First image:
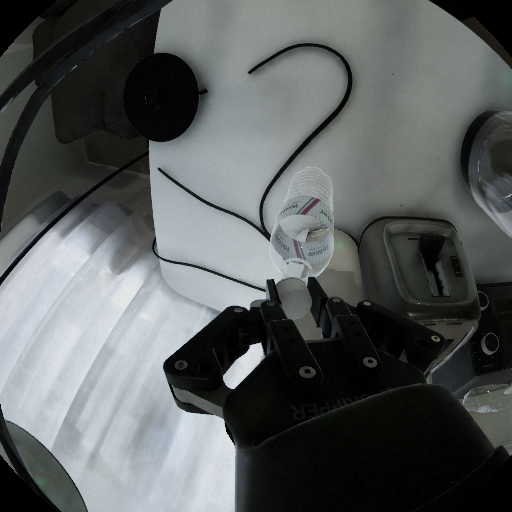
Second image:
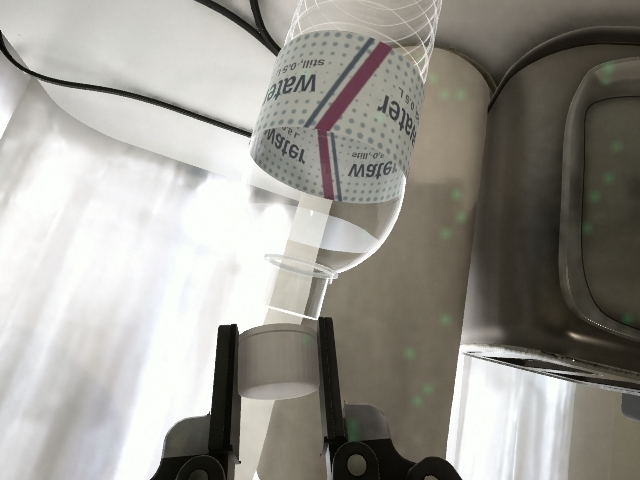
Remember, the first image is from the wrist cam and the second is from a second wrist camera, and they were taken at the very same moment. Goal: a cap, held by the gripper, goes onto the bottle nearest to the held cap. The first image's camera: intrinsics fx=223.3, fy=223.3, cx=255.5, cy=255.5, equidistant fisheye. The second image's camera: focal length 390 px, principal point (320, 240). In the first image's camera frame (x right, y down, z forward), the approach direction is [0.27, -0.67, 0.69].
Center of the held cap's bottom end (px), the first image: (289, 292)
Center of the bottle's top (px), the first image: (292, 285)
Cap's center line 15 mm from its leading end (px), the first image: (293, 303)
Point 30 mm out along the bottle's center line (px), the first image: (285, 316)
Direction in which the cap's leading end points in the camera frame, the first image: [-0.04, -0.40, 0.91]
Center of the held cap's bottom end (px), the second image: (277, 337)
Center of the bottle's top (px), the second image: (288, 312)
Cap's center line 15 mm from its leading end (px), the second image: (279, 381)
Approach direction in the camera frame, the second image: [0.24, -0.94, 0.23]
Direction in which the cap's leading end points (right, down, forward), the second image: [-0.09, -0.84, 0.54]
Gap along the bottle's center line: 9 mm
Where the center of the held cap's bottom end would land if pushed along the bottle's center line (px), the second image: (284, 311)
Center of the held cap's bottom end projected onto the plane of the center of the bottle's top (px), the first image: (291, 283)
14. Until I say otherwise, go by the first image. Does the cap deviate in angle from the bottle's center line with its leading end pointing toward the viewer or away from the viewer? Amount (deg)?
Away, 22°
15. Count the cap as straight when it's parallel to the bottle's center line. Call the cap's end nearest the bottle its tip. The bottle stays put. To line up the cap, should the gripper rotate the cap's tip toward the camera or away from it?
Rotate the tip 22° toward the camera.
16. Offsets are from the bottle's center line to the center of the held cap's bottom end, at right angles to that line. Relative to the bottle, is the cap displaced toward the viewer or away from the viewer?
Toward the viewer
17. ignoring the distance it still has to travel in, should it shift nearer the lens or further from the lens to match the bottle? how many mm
further from the lens, 3 mm
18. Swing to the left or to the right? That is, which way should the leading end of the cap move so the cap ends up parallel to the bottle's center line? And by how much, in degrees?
Right, 17°
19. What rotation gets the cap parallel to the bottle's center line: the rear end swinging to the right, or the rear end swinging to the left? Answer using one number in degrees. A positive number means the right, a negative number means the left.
-17
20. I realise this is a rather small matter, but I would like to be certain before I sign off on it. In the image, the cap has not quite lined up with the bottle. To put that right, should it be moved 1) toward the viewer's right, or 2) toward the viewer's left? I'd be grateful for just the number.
1
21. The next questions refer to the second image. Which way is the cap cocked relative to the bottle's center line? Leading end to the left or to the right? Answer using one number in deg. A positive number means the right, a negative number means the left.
-17
